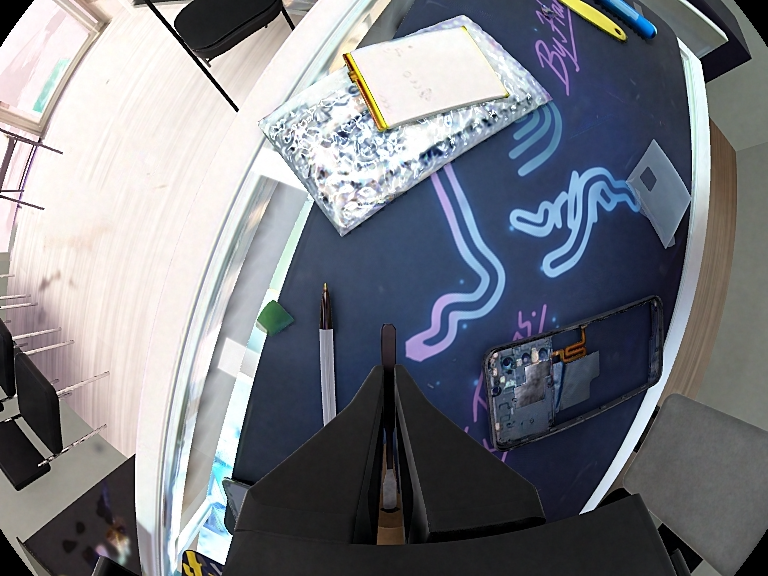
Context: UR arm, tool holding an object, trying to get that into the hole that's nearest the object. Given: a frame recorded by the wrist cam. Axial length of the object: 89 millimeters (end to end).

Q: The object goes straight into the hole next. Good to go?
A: Yes. It's lined up and straight, so slide it straight in.
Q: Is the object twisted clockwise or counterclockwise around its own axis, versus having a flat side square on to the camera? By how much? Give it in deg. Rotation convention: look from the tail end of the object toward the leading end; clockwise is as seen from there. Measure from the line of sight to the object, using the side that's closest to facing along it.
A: Can't tell exactly from this view: probably between 8° counterclockwise and 36° counterclockwise. I'd look again from closer, or from another side.
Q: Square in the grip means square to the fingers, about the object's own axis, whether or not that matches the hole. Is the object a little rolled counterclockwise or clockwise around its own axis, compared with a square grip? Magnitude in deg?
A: Hard to tell from this view: probably between 5° counterclockwise and 33° counterclockwise. I'd look again from closer, or from another side.
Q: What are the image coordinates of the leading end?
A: (389, 508)
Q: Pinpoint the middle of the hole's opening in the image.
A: (390, 509)
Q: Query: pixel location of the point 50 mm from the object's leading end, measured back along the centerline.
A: (389, 419)
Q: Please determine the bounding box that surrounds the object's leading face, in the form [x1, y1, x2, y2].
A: [383, 507, 396, 510]
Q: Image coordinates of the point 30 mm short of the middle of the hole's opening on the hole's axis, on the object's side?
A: (390, 459)
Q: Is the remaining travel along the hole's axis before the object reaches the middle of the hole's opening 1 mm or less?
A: yes
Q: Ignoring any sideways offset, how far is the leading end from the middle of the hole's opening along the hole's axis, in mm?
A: 0.1 mm
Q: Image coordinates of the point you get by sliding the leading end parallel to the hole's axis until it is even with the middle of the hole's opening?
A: (389, 508)
